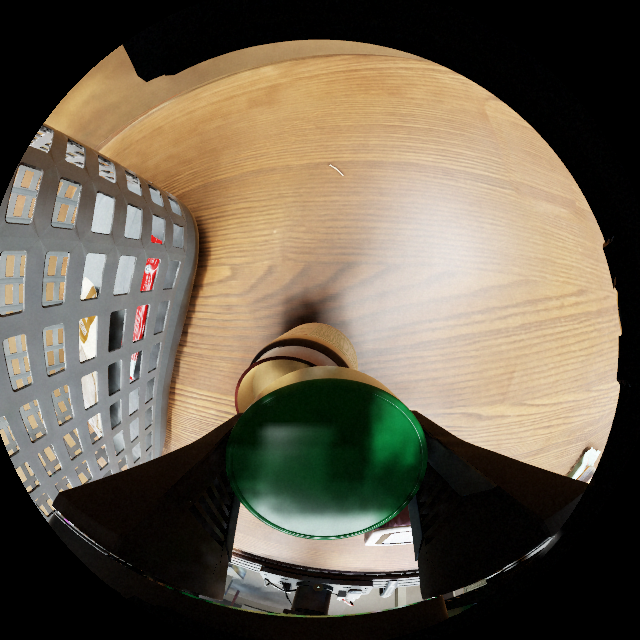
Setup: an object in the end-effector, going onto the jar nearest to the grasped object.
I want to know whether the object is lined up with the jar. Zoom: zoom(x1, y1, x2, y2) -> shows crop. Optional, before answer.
zoom(230, 230, 570, 570)
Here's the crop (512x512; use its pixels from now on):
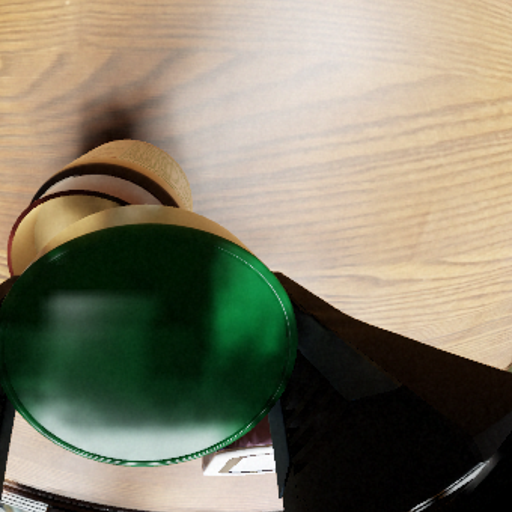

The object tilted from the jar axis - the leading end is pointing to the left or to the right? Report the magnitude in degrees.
Left, 5°

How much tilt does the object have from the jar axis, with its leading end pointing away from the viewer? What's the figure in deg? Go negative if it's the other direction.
13

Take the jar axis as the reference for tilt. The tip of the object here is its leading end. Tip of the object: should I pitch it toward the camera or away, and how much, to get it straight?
Toward, 13°
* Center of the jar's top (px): x=88, y=276
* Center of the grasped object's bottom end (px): x=144, y=329
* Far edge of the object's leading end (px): x=107, y=415
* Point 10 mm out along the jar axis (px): x=79, y=292
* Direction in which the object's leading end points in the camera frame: [-0.01, 0.04, 1.00]
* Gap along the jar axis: 22.7 mm
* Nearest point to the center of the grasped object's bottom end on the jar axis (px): x=65, y=316
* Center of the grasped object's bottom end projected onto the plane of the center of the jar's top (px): x=154, y=284
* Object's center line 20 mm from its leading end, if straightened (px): x=131, y=384
